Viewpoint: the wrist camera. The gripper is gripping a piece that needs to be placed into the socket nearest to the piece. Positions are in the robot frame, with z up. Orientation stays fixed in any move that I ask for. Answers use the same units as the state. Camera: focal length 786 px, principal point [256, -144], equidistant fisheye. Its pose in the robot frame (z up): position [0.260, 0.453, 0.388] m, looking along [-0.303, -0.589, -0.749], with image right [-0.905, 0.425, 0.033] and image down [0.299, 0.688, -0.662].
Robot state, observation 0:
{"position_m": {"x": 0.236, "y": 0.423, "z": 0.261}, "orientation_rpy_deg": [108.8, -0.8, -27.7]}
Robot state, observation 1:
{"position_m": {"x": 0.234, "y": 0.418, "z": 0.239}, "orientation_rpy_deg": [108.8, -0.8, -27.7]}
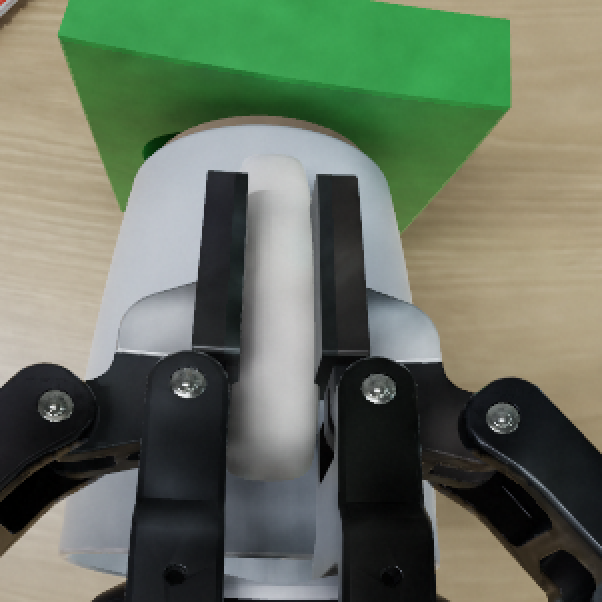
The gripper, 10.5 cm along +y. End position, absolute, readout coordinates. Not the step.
{"x": 0.234, "y": 0.523, "z": 0.239}
